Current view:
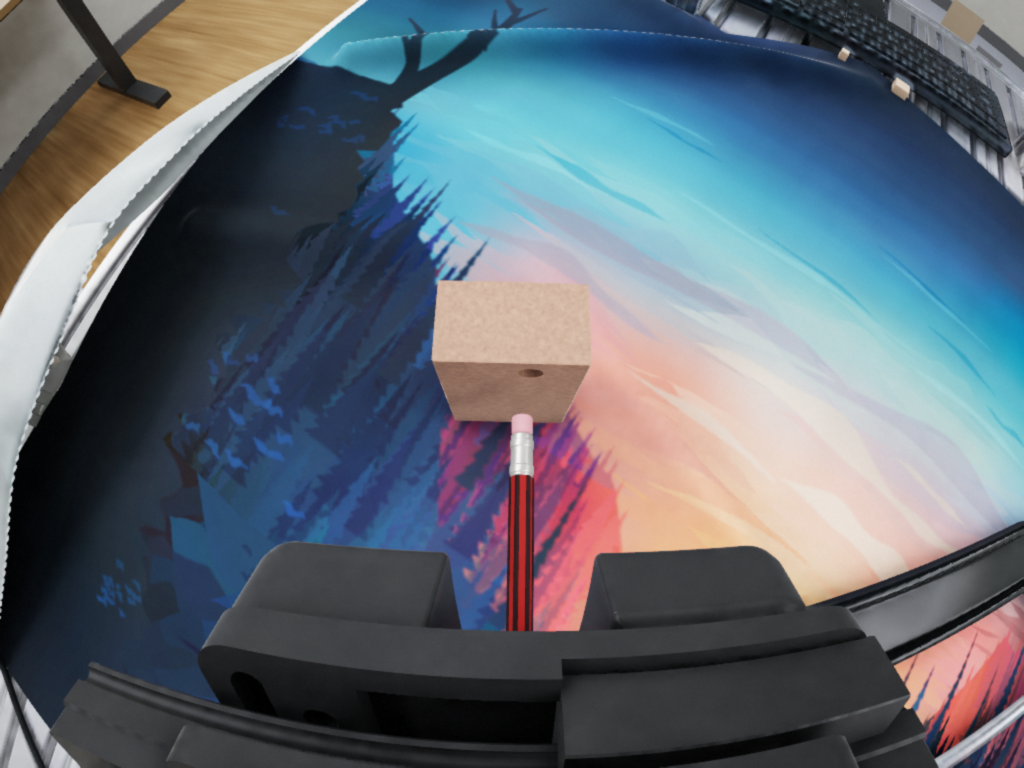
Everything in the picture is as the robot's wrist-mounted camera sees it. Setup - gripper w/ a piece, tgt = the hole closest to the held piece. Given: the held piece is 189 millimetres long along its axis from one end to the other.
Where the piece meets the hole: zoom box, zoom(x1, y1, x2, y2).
zoom(420, 340, 610, 530)
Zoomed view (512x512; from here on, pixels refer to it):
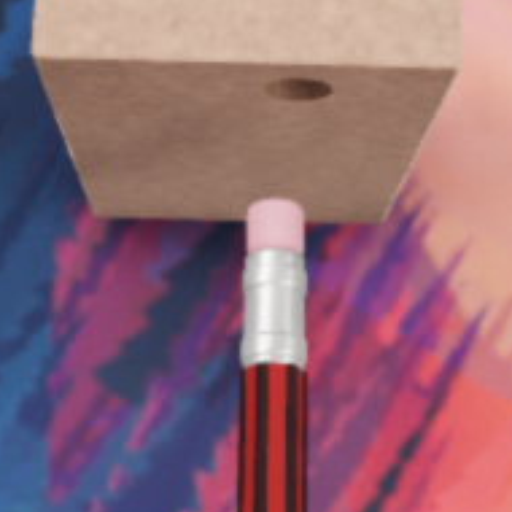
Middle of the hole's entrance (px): x=297, y=90
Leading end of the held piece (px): x=275, y=207
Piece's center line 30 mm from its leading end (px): x=273, y=433
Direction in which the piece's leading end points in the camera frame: [0.02, -0.90, 0.44]
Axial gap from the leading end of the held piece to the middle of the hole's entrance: 15 mm
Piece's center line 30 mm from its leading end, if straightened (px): x=271, y=439
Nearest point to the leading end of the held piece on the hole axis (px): x=295, y=204
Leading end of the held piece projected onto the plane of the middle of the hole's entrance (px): x=277, y=93

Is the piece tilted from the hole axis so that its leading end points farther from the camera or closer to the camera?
Farther
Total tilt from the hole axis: 9°
